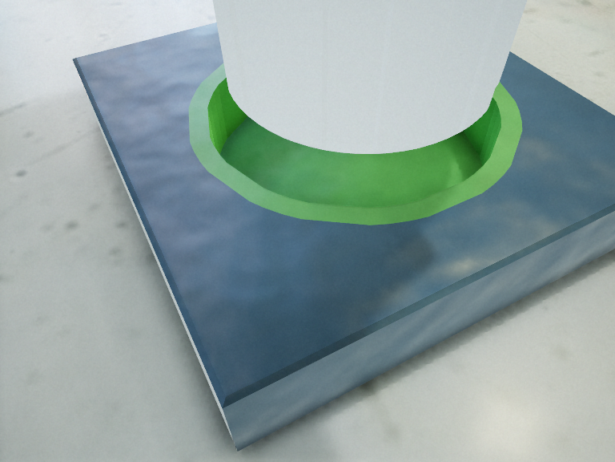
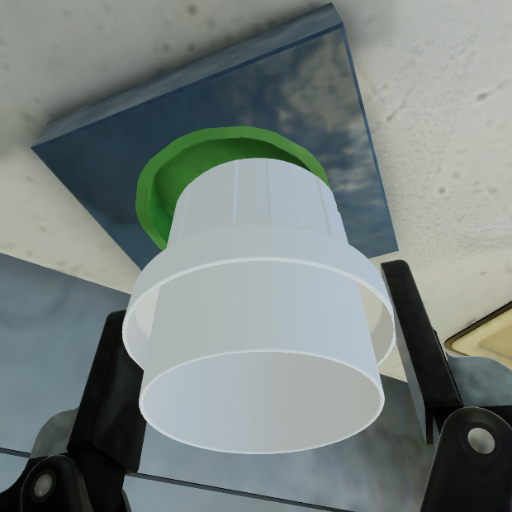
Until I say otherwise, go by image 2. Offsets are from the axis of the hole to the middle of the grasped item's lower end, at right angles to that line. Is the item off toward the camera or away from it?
away
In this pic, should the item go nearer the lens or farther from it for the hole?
Nearer
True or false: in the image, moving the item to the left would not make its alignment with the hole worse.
True
